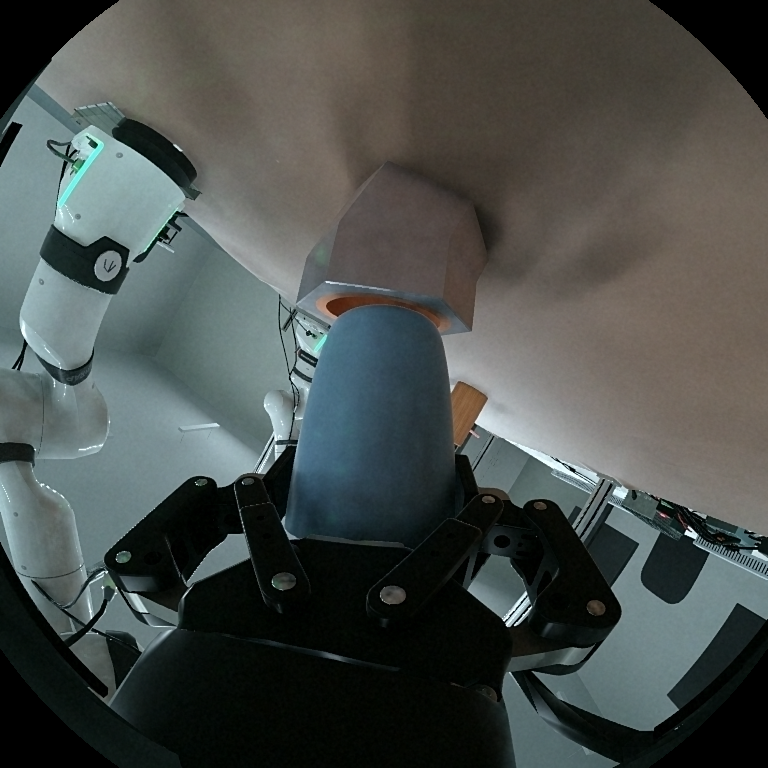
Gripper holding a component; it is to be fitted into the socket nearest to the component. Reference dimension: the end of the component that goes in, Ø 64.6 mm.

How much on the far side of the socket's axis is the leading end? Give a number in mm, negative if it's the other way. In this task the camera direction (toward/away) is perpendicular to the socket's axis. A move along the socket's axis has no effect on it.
-12.3
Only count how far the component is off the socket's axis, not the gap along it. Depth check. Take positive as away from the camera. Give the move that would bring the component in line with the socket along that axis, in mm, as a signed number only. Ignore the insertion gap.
+12.3
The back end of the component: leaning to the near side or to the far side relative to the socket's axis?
Near side
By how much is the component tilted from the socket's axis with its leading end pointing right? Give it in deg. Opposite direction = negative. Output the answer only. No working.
-4
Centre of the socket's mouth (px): [383, 316]
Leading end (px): [386, 324]
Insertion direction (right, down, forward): [0.16, -0.99, 0.06]
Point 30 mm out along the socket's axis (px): [374, 368]
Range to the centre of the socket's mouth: 18.4 cm
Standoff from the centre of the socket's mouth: 7.4 mm
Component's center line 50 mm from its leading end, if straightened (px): [371, 419]
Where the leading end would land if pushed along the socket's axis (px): [388, 311]
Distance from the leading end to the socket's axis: 12.6 mm
